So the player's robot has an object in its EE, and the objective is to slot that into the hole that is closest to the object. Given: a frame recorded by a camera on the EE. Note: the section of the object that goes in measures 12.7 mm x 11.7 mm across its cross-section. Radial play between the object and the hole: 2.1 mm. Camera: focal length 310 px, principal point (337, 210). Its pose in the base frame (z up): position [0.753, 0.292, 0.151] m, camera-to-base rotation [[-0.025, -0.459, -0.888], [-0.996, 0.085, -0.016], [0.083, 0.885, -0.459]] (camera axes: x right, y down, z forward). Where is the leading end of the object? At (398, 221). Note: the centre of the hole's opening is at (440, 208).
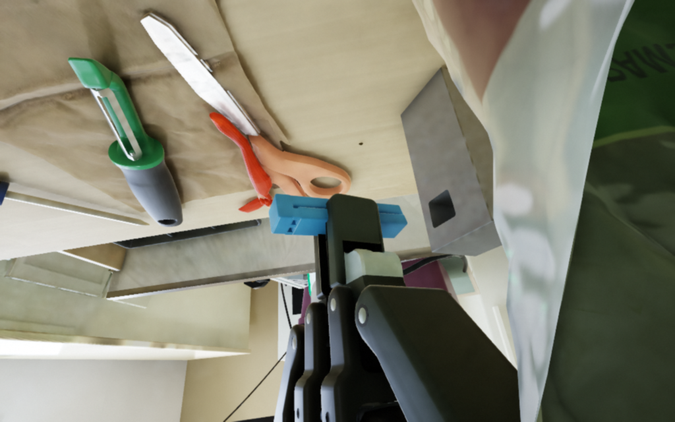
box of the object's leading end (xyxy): [387, 203, 410, 239]
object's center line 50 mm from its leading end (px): (297, 216)
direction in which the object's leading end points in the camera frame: [0.89, 0.06, 0.45]
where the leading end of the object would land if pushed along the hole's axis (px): (448, 228)
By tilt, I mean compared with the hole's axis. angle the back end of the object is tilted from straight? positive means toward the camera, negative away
+3°
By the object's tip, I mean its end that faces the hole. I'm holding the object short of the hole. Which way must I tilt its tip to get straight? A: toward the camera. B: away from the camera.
A
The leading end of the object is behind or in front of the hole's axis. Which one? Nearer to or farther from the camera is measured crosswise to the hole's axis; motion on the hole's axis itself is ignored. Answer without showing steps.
in front
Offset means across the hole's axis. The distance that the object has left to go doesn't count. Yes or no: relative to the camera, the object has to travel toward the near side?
No
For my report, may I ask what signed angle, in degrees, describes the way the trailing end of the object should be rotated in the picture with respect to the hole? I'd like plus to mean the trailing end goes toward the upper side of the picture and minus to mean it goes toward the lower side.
+4°
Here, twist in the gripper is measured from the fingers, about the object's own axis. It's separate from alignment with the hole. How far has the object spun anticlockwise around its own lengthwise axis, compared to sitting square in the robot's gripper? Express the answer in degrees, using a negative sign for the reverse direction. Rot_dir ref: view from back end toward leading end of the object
11
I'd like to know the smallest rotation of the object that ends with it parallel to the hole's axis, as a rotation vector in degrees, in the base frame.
[-4, 2, 1]
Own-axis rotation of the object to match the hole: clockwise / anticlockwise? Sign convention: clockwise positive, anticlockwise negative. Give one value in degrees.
12
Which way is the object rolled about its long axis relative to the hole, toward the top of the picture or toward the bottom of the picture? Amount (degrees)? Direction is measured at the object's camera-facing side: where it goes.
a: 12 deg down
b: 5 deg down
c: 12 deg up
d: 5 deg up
c
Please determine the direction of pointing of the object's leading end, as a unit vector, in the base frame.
[-0.45, -0.89, -0.08]
